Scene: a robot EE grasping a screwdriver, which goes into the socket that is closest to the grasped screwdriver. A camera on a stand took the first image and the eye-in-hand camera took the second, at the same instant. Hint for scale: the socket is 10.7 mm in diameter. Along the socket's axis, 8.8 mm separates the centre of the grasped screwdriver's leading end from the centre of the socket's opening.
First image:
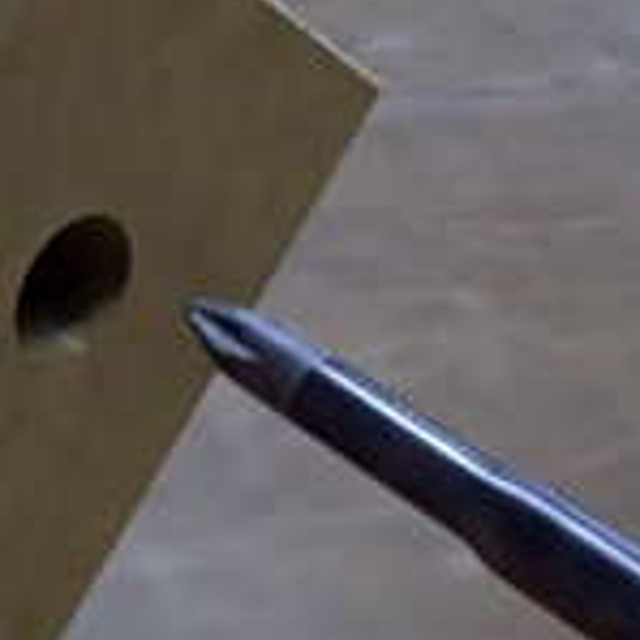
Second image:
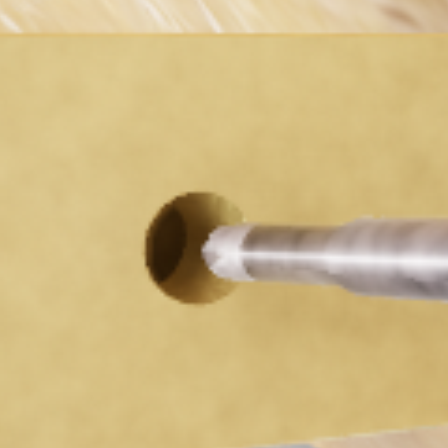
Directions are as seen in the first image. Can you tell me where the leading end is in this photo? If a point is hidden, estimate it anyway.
(192, 309)

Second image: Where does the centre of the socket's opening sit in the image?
(199, 248)

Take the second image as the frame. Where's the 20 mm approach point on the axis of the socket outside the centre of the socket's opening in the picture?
(290, 262)

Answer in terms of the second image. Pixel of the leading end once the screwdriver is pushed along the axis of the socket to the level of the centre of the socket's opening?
(171, 244)

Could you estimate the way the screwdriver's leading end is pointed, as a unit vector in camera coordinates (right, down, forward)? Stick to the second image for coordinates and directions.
[-0.61, 0.01, 0.79]

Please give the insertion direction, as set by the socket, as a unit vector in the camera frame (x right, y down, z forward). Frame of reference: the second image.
[-0.57, -0.03, 0.82]

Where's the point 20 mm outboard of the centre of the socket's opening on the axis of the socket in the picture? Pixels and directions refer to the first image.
(296, 418)

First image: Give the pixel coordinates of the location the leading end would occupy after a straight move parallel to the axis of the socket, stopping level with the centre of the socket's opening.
(98, 255)

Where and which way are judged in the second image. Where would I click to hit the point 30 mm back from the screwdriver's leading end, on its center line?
(380, 257)

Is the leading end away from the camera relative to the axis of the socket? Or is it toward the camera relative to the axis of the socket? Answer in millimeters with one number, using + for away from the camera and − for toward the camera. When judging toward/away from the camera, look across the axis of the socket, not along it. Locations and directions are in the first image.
0

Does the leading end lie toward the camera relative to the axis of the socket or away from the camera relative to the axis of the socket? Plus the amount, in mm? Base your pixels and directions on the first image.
0 mm

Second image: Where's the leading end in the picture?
(208, 250)

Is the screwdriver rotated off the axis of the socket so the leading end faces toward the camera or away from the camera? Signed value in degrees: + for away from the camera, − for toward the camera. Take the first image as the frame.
-2

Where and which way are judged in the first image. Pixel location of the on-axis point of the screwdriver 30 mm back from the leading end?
(550, 549)

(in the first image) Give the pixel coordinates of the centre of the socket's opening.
(73, 288)

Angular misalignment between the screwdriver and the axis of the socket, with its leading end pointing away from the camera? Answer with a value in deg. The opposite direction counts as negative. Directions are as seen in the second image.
-3

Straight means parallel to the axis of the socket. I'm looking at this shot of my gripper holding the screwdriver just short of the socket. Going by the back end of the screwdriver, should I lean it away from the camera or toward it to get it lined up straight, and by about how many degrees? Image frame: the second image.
Toward the camera, 3°

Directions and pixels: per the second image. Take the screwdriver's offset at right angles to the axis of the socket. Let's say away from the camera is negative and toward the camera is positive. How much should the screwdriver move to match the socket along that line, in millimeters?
-3 mm

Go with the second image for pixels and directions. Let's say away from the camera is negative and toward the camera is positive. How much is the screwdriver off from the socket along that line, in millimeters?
+3 mm
